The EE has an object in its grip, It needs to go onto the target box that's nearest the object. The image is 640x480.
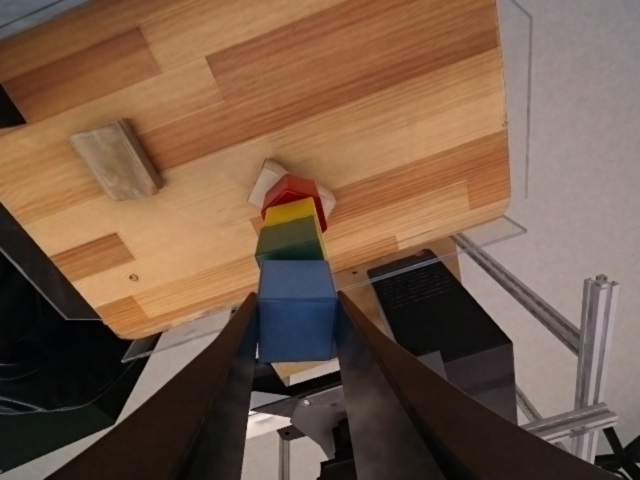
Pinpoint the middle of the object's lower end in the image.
(294, 288)
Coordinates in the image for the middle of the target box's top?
(294, 274)
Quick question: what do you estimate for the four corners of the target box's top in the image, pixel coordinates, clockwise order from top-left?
(253, 255), (318, 239), (332, 291), (272, 306)
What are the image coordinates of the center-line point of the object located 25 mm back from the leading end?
(296, 328)
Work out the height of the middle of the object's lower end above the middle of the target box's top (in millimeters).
4 mm
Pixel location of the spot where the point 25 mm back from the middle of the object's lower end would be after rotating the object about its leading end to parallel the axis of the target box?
(295, 328)
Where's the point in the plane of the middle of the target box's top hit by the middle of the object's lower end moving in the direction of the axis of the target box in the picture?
(294, 284)
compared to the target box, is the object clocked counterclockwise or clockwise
clockwise
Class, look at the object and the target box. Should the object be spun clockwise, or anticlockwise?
anticlockwise
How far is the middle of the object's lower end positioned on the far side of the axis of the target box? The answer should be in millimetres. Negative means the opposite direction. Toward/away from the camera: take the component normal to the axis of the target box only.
5
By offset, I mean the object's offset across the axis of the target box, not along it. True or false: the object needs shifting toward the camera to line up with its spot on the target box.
True
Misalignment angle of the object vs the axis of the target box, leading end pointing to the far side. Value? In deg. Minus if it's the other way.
-1
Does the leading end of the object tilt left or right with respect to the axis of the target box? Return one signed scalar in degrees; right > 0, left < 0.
-1
